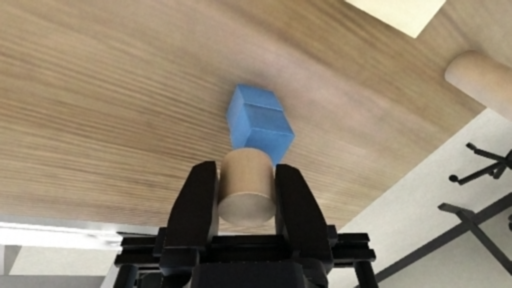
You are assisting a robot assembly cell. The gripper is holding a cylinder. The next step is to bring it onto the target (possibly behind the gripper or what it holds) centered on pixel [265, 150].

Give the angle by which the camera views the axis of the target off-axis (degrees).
47 deg
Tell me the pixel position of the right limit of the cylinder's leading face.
(272, 161)
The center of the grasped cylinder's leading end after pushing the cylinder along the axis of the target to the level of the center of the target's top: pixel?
(242, 151)
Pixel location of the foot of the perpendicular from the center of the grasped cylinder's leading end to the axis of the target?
(270, 164)
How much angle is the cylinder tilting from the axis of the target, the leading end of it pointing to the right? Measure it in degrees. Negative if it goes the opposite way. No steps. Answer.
11
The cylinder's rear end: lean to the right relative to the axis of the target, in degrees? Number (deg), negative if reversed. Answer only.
-11
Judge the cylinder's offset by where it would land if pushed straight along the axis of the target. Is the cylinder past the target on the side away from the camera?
No
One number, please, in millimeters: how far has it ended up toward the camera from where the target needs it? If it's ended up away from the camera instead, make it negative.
+6 mm
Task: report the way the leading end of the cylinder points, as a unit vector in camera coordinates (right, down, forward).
[-0.03, -0.68, 0.73]
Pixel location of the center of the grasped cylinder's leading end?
(246, 165)
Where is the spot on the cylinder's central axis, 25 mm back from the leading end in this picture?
(246, 203)
